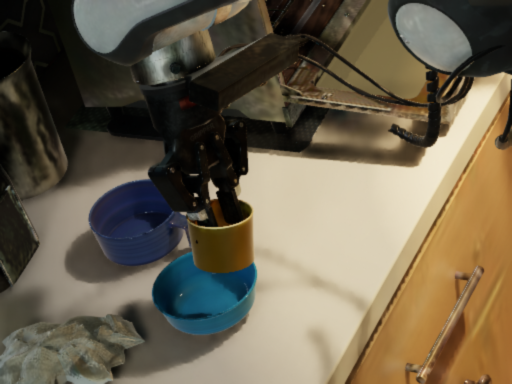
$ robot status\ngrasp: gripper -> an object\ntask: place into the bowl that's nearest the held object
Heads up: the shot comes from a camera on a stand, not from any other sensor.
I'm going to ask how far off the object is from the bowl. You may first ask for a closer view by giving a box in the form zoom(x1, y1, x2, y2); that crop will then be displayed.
zoom(90, 124, 350, 384)
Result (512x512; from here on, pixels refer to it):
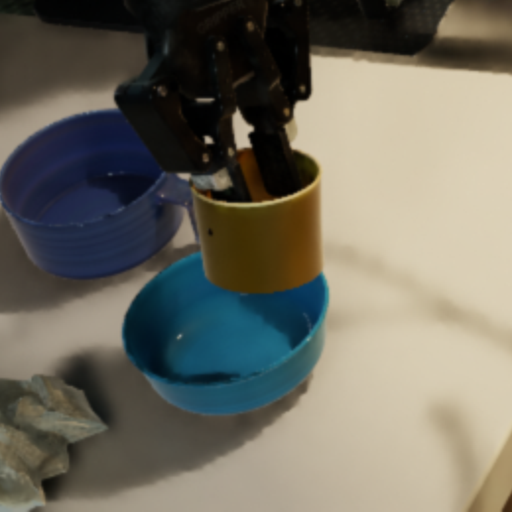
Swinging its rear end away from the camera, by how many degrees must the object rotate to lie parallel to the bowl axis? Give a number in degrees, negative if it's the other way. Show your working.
Leading end at [264, 267]
50 mm back along its center line: [255, 184]
If it were straight, that would be at [242, 197]
The difference has a component of 10.8 px further from the camera
At about 1.15 px/mm, that's 10.8 / 1.15 = 9.4 mm
Its rear end leans asin(9.4 / 50) = 11° that way, so its leading end points nearer to the camera
=> -11
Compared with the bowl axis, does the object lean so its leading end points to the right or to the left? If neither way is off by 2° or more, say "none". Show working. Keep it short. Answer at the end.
Leading end at [264, 267]
50 mm back along its center line: [255, 184]
If it were straight, that would be at [242, 197]
The difference has a component of 16.0 px to the right
At about 1.88 px/mm, that's 16.0 / 1.88 = 8.5 mm
Its rear end leans asin(8.5 / 50) = 10° that way, so its leading end points to the left
=> Left
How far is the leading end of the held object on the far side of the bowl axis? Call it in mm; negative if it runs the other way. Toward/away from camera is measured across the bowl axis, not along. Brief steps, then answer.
Leading end at [264, 267], bowl at [224, 311]
Gap along the axis ≈ 41.2 mm
Pushed straight in, it lands at [281, 323]
Its miss has a component of 28.3 px nearer to the camera
Scale that way ≈ 1.16 px/mm
Offset = 28.3 / 1.16 = 24.4 mm
=> -24.4
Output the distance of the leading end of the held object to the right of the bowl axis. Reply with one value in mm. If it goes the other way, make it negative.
28.1
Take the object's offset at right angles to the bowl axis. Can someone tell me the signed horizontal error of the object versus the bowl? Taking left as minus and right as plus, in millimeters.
+28.1 mm
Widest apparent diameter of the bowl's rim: 204 px
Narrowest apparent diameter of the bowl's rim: 130 px
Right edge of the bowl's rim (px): [322, 280]
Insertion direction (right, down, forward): [0.22, 0.77, 0.60]
